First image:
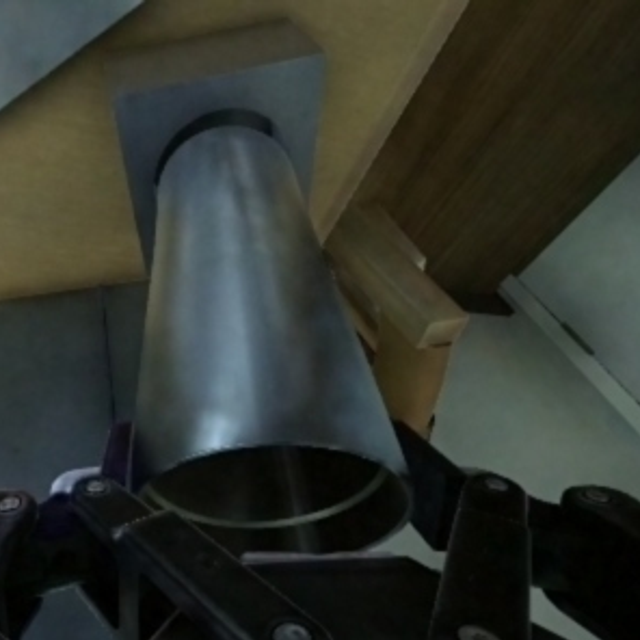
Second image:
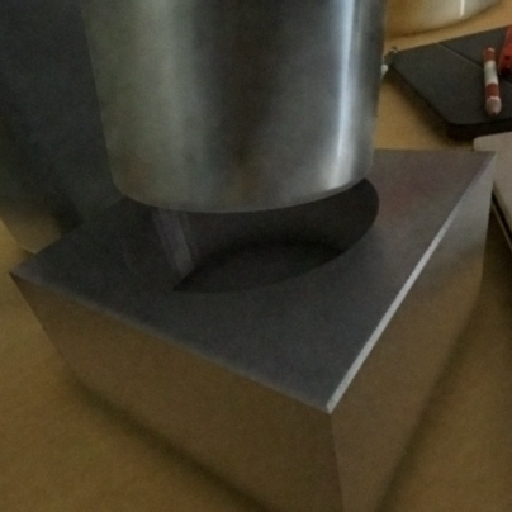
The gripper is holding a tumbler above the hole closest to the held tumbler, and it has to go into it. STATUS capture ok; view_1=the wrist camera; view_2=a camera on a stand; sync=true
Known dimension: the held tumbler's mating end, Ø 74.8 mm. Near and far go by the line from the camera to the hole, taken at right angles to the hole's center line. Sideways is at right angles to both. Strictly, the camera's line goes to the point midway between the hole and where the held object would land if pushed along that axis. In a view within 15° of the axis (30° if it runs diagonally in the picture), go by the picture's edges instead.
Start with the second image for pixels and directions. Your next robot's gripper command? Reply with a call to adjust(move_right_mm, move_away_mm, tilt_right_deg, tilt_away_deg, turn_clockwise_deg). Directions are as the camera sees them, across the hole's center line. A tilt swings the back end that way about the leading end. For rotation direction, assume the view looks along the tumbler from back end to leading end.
adjust(-1.6, -1.0, -10, -5, 0)
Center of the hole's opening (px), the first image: (222, 179)
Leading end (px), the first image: (225, 192)
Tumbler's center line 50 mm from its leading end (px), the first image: (231, 243)
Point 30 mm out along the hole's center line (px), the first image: (235, 208)
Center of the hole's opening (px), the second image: (244, 214)
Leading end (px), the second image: (239, 169)
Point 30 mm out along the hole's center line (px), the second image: (222, 119)
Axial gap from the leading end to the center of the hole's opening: 14 mm
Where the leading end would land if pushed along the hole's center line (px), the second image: (248, 211)
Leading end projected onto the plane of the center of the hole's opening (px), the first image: (219, 179)

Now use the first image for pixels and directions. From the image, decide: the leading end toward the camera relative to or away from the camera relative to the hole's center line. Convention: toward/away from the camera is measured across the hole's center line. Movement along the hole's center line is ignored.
Toward

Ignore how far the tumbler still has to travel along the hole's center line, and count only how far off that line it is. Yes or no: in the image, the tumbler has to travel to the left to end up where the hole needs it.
No

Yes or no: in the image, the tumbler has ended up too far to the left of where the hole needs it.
Yes
